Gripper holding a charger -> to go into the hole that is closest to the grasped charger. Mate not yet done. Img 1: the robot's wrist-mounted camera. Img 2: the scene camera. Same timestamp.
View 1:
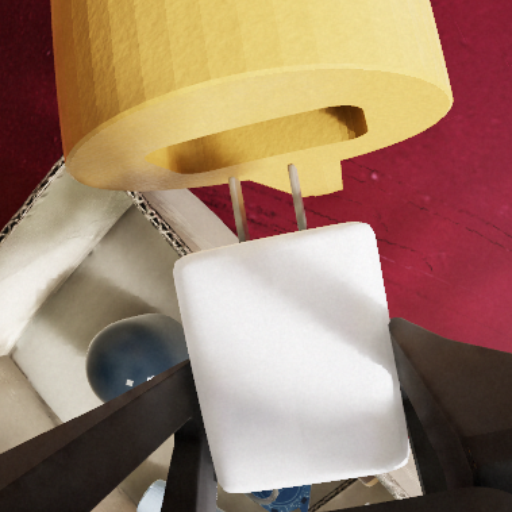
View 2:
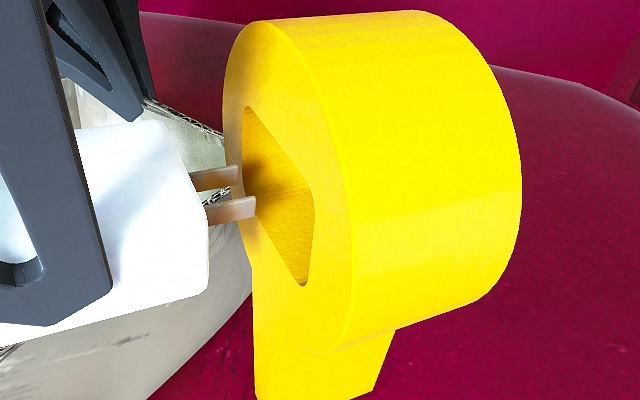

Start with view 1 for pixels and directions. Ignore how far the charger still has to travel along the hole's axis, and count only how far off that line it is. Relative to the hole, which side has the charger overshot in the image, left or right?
Left
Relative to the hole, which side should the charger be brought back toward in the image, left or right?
Right
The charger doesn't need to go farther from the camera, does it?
Yes, it does.
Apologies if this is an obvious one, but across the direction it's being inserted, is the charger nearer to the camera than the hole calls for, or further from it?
nearer
